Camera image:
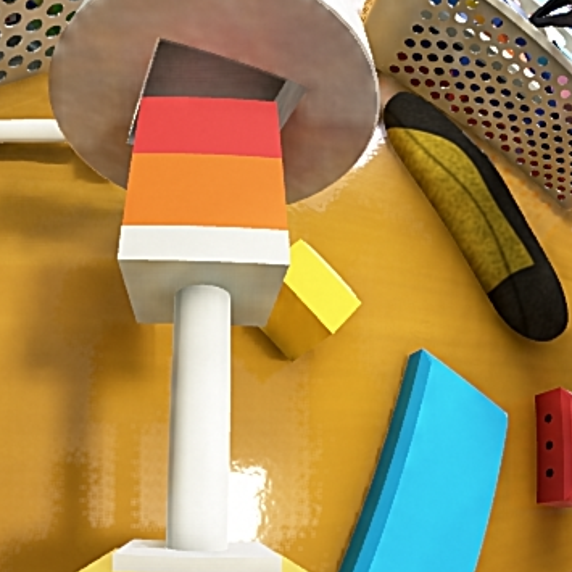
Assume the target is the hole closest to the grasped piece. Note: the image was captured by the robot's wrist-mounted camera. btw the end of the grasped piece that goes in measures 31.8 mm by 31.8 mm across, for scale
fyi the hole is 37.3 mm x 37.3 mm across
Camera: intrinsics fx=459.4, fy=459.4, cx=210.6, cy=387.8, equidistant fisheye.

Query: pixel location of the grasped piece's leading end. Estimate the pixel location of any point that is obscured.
(207, 142)

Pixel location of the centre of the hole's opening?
(210, 114)

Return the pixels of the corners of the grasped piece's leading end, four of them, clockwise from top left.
(141, 97), (276, 102), (260, 182), (150, 178)

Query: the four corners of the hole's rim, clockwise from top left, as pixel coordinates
(157, 37), (308, 87), (249, 177), (126, 143)

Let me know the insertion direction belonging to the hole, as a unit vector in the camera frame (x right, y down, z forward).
[0.10, -0.95, 0.29]

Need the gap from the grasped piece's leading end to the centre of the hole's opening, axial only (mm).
4 mm

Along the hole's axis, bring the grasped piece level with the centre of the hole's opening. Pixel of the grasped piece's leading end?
(208, 132)

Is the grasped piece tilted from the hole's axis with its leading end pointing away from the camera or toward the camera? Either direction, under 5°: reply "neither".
neither

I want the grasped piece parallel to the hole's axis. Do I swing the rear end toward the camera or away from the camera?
toward

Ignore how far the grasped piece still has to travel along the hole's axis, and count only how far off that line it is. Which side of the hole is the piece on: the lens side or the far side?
the far side

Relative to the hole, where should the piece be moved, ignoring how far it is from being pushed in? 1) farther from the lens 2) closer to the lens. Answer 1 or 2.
2

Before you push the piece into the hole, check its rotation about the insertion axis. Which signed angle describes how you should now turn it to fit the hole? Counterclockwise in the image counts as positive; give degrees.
-16°

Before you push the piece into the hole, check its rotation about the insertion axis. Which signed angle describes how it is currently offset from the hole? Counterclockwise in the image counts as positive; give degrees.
+16°

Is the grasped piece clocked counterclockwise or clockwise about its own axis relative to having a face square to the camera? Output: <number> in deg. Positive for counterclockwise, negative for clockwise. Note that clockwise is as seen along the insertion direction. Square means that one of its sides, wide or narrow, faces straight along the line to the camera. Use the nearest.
0

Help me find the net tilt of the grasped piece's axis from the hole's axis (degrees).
6°
